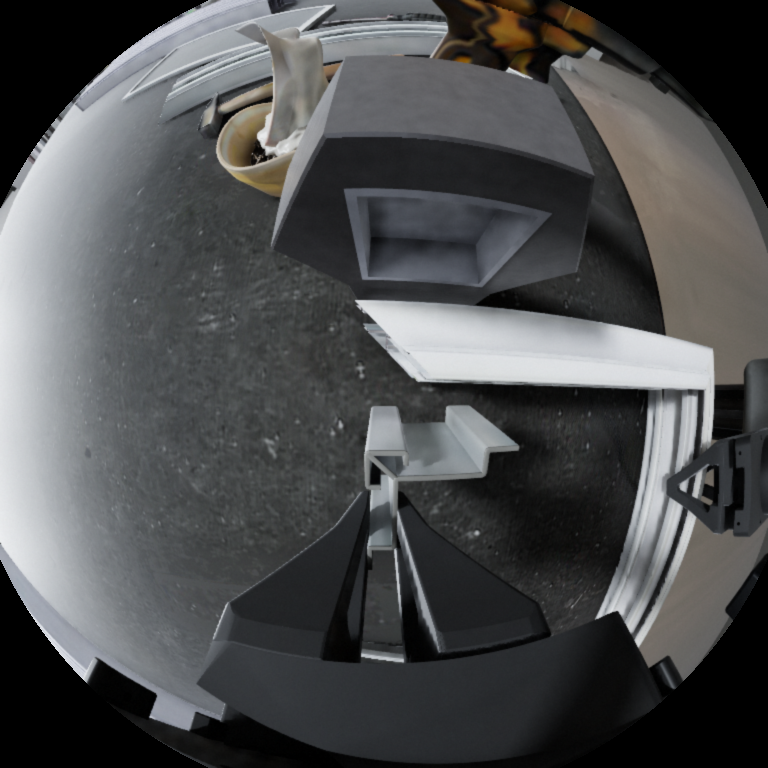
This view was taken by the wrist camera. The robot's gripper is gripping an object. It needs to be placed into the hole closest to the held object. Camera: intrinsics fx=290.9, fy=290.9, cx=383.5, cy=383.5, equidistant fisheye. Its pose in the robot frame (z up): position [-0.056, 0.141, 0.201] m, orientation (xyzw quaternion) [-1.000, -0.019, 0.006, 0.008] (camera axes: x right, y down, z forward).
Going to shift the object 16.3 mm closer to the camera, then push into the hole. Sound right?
Not yet. Swing the object's tail end 10° closer to the camera, pivoting on its leading end. Then make that move, and push it straight in.

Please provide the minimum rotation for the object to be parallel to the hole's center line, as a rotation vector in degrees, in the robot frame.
[-10, 0, -2]

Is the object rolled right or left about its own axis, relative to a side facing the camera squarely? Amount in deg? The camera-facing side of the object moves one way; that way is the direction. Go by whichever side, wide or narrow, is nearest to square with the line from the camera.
10° right

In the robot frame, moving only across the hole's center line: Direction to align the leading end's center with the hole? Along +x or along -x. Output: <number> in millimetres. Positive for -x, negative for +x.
1.9

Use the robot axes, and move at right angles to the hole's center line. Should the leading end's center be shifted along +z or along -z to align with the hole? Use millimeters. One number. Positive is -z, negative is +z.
-16.2

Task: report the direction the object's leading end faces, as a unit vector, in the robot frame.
[-0.04, 0.98, 0.17]

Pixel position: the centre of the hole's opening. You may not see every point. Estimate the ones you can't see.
[435, 249]

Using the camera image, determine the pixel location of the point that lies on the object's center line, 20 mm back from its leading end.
[428, 469]

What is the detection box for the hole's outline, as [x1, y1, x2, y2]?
[356, 196, 537, 284]

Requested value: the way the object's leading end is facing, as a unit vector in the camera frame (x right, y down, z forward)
[0.00, -0.99, -0.16]

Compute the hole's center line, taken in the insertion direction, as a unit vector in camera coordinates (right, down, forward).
[0.04, -1.00, 0.02]

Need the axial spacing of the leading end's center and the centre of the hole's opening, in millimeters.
62.9

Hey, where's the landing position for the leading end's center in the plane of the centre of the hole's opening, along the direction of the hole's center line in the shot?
[433, 267]

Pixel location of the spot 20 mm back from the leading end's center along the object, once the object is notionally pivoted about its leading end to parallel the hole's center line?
[427, 472]

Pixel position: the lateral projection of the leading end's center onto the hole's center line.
[432, 427]
